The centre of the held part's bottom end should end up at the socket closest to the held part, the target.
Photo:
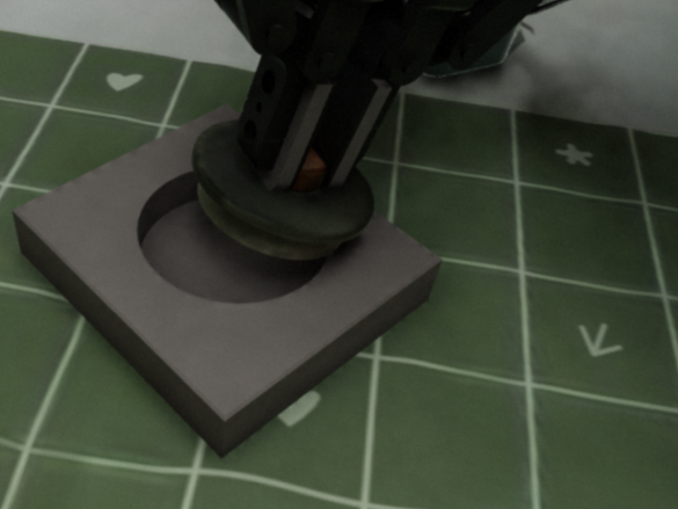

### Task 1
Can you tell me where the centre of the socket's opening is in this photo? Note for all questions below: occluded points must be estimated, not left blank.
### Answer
(234, 229)
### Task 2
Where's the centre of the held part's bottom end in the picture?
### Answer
(271, 208)
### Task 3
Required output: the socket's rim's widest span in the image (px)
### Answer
194
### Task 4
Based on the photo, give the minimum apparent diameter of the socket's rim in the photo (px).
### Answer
137
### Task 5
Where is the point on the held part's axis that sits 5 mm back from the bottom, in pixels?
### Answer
(276, 196)
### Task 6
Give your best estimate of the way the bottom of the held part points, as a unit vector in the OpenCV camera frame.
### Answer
[-0.30, 0.71, 0.64]
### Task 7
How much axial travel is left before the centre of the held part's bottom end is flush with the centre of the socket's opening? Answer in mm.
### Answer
7.6 mm
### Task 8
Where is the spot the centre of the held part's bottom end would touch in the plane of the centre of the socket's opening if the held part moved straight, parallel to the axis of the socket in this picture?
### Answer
(269, 226)
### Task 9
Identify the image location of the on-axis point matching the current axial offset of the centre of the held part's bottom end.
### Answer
(236, 211)
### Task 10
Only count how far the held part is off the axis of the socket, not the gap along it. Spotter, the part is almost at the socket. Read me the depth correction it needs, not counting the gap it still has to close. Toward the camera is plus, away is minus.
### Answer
+3.0 mm
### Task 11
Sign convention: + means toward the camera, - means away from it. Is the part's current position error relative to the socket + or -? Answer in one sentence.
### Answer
The error is -.
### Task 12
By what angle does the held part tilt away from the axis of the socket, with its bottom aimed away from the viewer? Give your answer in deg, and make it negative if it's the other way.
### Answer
-8
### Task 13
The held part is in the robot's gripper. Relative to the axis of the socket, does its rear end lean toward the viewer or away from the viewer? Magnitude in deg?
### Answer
8 degrees away
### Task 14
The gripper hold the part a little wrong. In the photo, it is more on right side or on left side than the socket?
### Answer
Right side
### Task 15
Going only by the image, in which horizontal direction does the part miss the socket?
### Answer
Rightward
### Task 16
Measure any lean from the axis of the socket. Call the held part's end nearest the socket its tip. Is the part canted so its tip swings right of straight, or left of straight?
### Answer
Left
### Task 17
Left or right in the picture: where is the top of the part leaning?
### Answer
Right
